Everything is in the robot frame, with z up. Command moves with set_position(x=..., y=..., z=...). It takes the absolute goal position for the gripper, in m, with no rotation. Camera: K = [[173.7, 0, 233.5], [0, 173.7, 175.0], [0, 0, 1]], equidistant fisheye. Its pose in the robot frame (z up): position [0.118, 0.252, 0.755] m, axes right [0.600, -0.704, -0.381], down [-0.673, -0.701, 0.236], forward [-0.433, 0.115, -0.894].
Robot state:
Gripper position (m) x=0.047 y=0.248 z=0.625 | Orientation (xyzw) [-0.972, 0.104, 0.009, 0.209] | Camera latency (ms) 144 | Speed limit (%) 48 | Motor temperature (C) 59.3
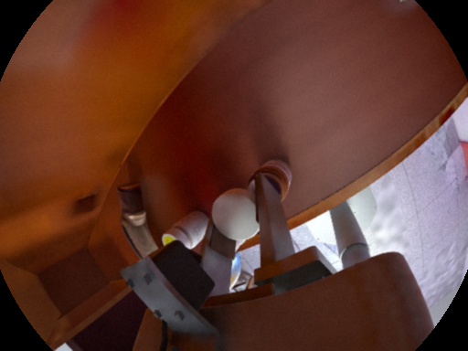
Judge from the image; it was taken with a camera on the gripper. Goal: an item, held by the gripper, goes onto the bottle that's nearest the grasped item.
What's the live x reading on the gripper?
0.047
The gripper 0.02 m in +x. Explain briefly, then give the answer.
Now at x=0.047 y=0.248 z=0.625
Move by x=0.020 y=0.000 z=0.000
x: 0.047 + 0.020 = 0.067
y: 0.248 + 0.000 = 0.248
z: 0.625 + 0.000 = 0.625
So: set_position(x=0.067, y=0.248, z=0.625)
